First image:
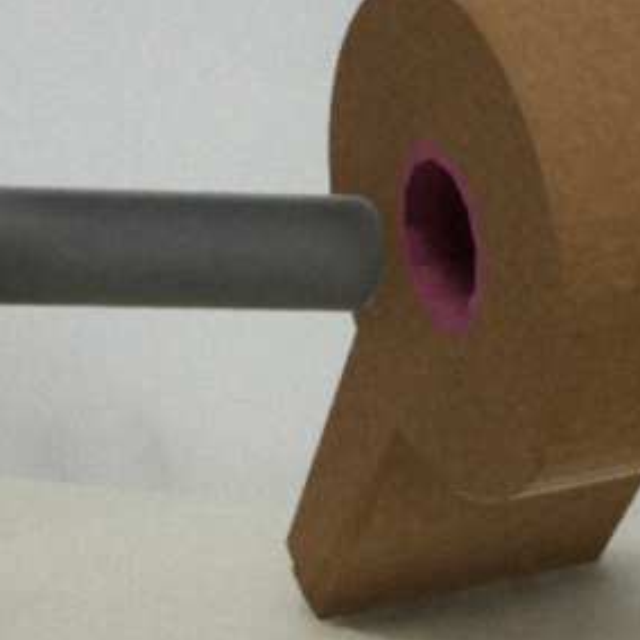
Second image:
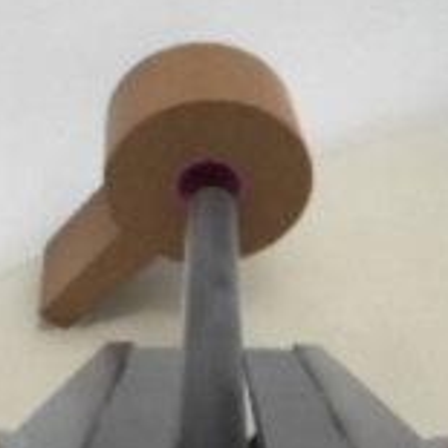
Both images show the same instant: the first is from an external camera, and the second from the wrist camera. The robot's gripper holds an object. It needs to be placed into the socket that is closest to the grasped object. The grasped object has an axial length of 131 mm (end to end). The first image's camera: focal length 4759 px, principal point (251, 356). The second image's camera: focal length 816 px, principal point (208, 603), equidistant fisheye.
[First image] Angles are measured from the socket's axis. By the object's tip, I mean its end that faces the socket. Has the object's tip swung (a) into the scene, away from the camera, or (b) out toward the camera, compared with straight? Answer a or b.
b
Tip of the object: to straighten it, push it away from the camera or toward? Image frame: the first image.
Away
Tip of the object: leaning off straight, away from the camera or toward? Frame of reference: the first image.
Toward
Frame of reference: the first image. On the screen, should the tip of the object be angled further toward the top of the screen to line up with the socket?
Yes
